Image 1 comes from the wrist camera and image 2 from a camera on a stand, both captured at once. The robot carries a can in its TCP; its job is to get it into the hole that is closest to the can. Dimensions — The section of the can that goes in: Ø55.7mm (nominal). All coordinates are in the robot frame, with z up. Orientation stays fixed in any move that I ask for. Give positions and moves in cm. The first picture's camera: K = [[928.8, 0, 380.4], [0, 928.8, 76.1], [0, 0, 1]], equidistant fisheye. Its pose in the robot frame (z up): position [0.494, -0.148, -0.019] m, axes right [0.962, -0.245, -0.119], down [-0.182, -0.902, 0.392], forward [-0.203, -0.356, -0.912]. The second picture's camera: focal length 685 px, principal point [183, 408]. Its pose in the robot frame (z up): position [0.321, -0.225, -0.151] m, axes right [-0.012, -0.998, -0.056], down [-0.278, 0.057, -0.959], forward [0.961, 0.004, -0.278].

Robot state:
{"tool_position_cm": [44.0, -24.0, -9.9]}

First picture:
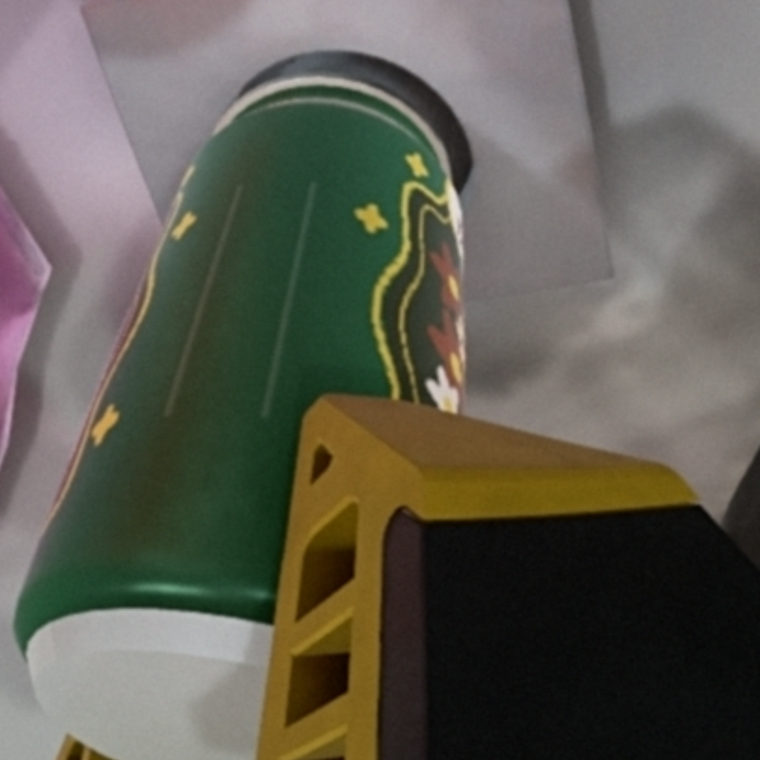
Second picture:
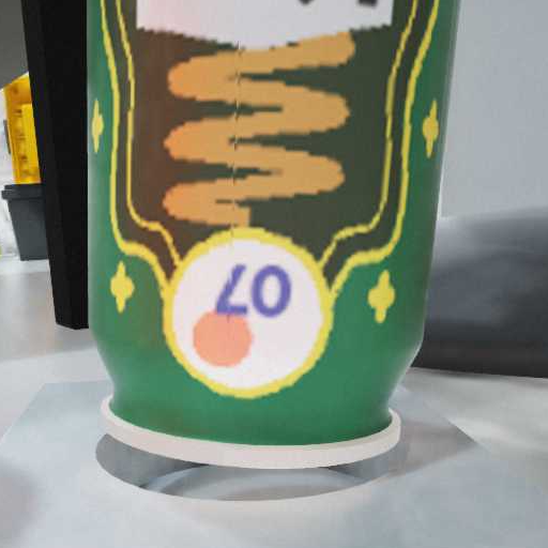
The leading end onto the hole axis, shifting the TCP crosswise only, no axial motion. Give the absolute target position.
[44.3, -24.1, -9.9]
